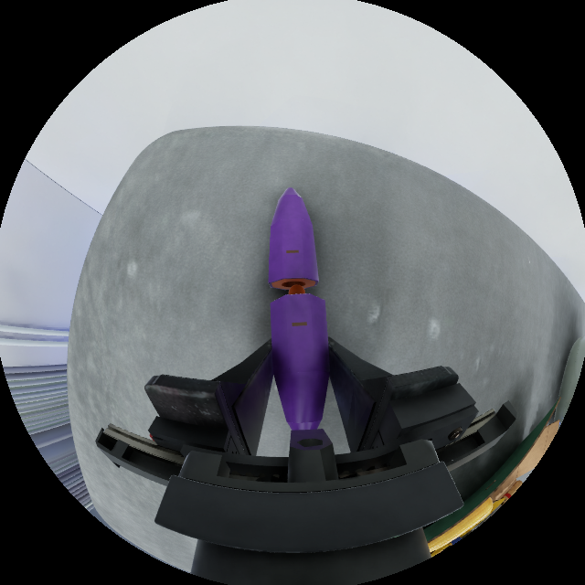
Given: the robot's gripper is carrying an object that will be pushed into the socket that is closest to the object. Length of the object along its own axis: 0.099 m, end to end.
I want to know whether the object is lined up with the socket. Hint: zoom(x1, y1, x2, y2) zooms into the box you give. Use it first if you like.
zoom(250, 250, 350, 350)
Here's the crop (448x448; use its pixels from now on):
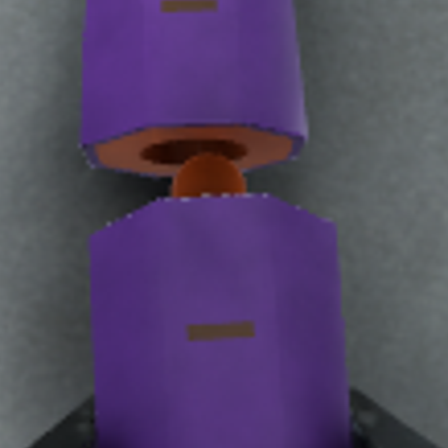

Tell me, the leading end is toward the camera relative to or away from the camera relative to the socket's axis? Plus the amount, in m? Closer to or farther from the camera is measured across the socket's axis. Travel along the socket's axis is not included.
Can't tell exactly from this view: somewhere between 0.0110 m toward and 0.0010 m away. I'd look again from closer, or from another side.

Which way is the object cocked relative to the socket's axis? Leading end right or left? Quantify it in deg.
Left, 1°

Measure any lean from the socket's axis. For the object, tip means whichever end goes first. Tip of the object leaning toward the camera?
No

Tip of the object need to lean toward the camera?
Yes
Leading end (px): (206, 158)
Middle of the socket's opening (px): (194, 152)
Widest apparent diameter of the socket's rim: 106 px
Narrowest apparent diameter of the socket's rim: 24 px
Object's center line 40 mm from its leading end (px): (222, 420)
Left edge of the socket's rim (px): (140, 154)
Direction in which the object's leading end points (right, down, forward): [-0.04, -0.88, 0.47]
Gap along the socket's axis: 0.0022 m
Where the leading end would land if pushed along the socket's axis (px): (206, 144)
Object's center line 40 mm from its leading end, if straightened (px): (216, 427)
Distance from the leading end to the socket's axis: 0.0048 m
